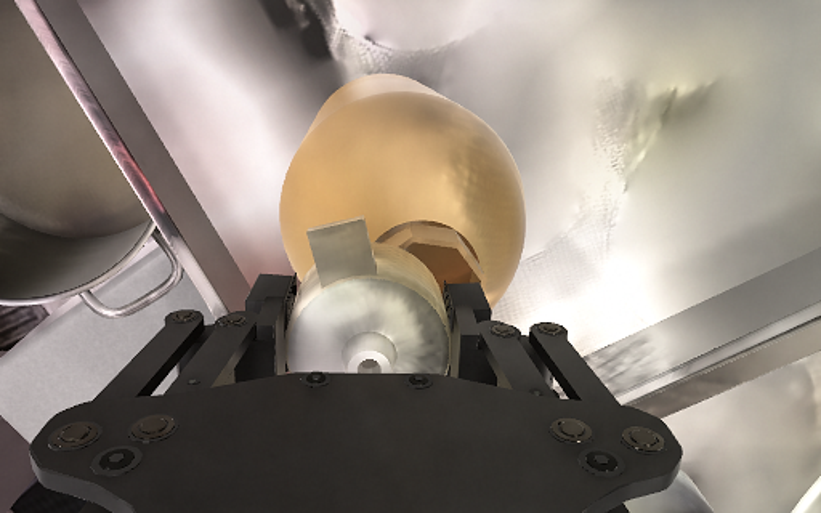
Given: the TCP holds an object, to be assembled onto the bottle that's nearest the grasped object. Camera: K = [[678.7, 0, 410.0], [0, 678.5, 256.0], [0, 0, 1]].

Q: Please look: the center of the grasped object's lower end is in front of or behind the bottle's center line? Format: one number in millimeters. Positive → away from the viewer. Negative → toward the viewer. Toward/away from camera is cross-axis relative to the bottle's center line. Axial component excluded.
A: 1

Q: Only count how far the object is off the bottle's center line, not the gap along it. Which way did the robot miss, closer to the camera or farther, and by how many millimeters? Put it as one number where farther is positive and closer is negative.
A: +1 mm

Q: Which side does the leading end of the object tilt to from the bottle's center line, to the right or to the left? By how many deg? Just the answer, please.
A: right, 0.3 degrees
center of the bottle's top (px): (426, 294)
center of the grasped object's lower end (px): (369, 311)
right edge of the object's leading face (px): (443, 302)
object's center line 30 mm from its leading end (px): (369, 369)
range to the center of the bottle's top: 17.3 cm
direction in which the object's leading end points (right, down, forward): [-0.06, -0.33, 0.94]
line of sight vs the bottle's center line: 21.8 degrees
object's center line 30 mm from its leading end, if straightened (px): (370, 367)
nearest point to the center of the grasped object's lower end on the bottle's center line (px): (427, 300)
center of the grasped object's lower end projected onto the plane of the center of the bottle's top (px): (369, 305)
